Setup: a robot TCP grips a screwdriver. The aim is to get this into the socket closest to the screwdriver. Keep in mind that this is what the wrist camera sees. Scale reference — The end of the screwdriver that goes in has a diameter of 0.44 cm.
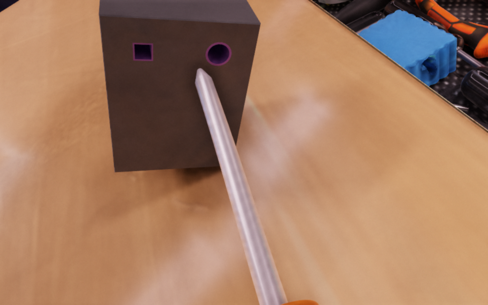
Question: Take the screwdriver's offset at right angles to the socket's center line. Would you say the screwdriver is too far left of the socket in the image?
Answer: Yes
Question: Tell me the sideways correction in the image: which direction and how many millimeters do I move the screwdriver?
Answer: Right, 6 mm
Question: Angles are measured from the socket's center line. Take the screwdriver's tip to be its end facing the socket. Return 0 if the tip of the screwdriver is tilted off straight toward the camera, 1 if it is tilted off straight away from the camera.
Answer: 0
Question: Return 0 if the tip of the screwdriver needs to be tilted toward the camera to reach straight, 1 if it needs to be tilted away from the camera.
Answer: 1
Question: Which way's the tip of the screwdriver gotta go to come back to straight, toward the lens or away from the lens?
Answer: Away
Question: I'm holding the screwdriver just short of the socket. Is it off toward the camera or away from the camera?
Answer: It's off toward the camera.
